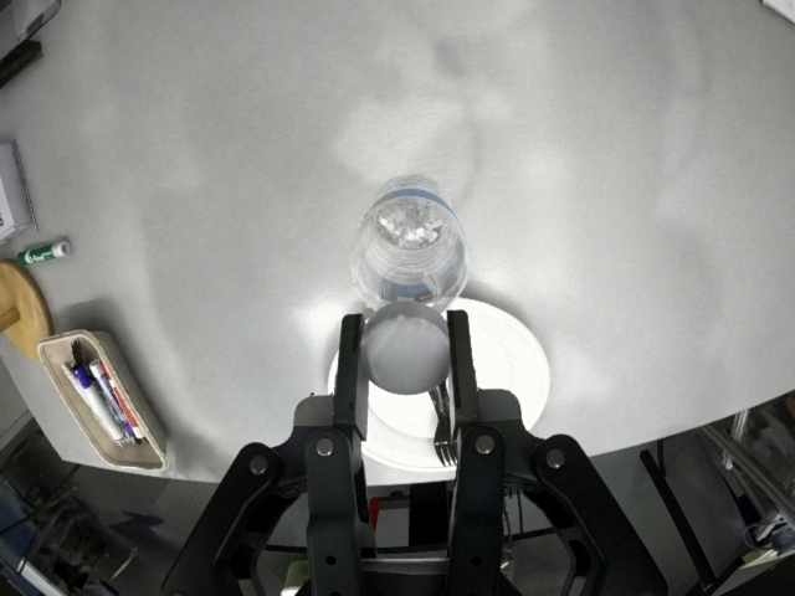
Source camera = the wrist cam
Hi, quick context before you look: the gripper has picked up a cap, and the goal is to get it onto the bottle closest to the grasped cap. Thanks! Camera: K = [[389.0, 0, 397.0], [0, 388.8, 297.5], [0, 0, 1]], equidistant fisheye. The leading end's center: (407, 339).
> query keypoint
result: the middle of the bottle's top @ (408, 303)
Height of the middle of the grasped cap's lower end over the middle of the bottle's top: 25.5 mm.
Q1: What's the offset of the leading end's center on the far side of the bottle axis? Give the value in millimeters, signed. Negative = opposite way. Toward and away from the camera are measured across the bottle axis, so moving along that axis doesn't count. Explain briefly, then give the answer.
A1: Leading end at (407, 339), bottle at (408, 303)
Gap along the axis ≈ 25.5 mm
Pushed straight on, it lands at (408, 306)
Its miss has a component of 3.6 px to the far side
Scale that way ≈ 2.33 px/mm
Offset = 3.6 / 2.33 = 1.5 mm
So: 1.5
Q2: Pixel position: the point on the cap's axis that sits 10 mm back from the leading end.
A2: (406, 356)
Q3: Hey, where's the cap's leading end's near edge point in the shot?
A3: (408, 299)
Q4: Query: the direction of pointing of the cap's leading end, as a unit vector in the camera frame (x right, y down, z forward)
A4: [0.05, -0.42, 0.91]
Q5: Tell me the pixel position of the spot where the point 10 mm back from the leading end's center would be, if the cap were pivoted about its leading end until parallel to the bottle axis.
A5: (406, 355)
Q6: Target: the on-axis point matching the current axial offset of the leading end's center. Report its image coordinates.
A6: (407, 335)
